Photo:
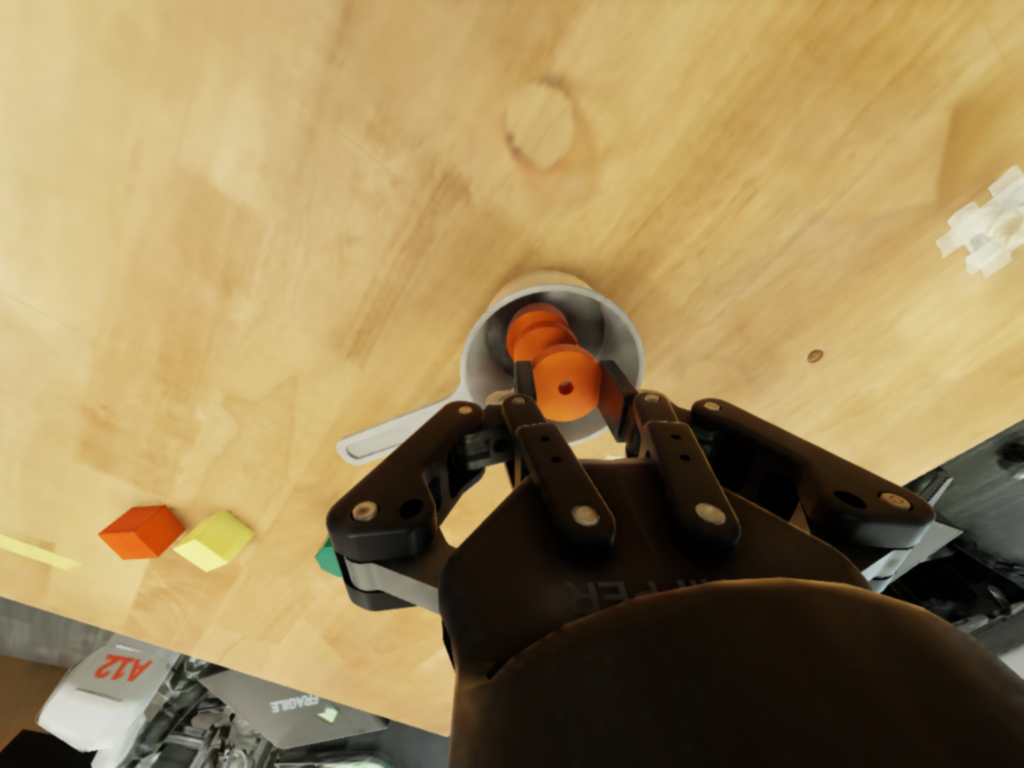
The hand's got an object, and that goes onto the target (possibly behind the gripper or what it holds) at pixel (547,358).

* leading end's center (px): [562, 379]
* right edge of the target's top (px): [581, 352]
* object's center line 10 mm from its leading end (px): [565, 388]
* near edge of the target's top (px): [541, 327]
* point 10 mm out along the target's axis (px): [548, 366]
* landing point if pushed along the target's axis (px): [558, 360]
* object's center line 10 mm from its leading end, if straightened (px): [564, 389]

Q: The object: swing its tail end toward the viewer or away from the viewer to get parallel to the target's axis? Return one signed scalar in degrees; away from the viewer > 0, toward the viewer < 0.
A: +2

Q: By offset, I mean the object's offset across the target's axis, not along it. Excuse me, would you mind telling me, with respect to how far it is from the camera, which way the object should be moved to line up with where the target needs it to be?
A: Nearer the camera

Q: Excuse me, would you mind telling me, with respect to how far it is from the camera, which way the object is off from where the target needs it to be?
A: Too far from the camera

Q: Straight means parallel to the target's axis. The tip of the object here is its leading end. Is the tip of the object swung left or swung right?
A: It's swung left.

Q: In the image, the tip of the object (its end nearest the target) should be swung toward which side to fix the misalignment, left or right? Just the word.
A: right

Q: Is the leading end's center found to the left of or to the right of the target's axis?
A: right
